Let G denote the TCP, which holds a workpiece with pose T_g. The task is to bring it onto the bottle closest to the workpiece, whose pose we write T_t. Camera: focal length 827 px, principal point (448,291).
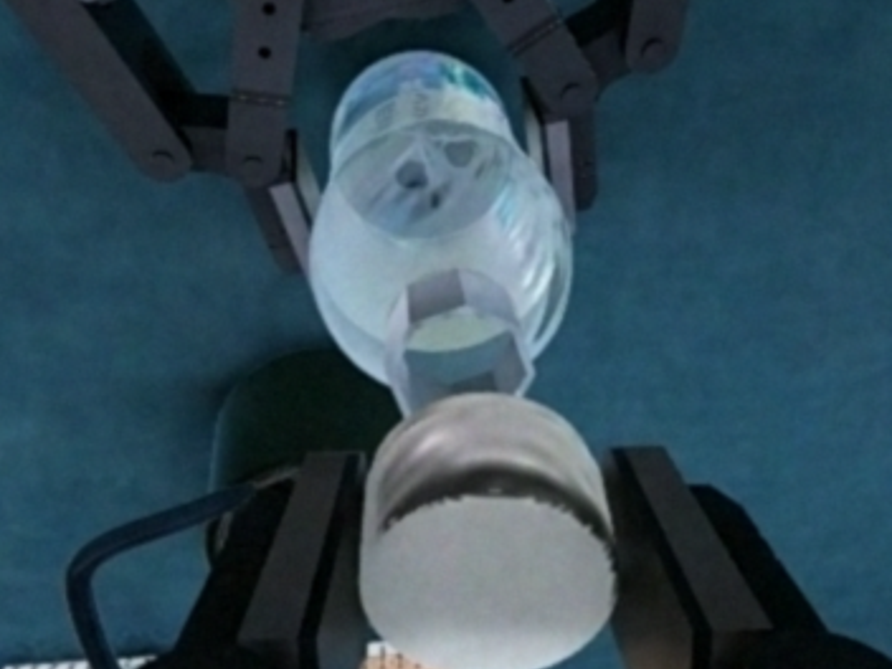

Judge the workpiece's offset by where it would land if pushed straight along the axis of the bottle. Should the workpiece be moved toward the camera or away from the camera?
away from the camera

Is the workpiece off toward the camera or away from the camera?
toward the camera

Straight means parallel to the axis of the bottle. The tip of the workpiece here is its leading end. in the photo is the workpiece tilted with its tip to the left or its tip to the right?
right

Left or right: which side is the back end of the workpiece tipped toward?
Left
